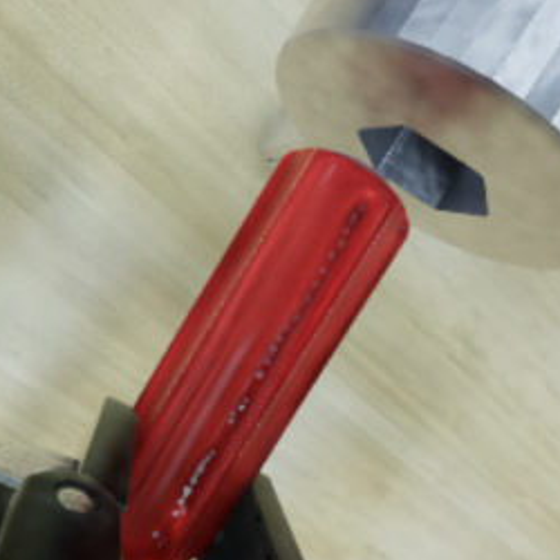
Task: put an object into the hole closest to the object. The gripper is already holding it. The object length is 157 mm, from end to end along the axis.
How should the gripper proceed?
Move the object 10.2 mm to the right and 2.7 mm further from the camera. Then push it straight in.
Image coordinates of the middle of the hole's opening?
(422, 173)
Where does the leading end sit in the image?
(361, 170)
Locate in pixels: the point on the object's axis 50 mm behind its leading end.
(226, 389)
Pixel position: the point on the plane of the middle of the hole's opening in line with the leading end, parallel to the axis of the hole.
(380, 140)
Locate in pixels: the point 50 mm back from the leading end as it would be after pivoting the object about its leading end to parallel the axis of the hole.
(221, 385)
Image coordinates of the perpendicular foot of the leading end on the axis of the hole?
(402, 202)
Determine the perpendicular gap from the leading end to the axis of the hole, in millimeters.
10.6 mm
